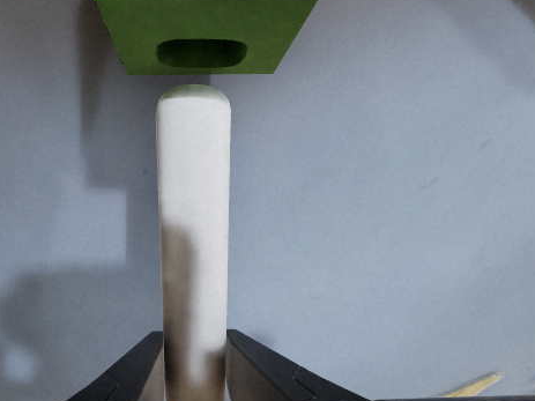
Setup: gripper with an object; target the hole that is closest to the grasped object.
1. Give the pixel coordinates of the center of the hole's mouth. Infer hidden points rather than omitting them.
(201, 54)

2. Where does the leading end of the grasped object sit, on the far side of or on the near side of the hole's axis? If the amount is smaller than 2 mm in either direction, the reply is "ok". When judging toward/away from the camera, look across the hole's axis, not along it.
far side

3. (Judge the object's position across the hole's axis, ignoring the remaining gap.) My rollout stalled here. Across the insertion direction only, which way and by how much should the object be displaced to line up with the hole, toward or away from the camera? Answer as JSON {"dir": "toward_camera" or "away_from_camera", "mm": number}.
{"dir": "toward_camera", "mm": 11.0}

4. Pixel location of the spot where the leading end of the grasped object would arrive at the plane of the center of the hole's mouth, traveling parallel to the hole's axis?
(192, 74)

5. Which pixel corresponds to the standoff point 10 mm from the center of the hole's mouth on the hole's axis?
(200, 103)

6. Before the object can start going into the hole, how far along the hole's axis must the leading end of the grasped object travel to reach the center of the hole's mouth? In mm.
2.7 mm

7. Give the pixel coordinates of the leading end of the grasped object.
(192, 86)

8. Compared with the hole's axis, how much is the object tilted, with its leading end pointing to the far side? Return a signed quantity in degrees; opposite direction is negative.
-1

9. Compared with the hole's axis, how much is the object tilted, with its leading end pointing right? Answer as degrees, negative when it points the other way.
-1

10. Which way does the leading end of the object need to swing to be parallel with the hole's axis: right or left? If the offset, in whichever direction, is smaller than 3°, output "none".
none
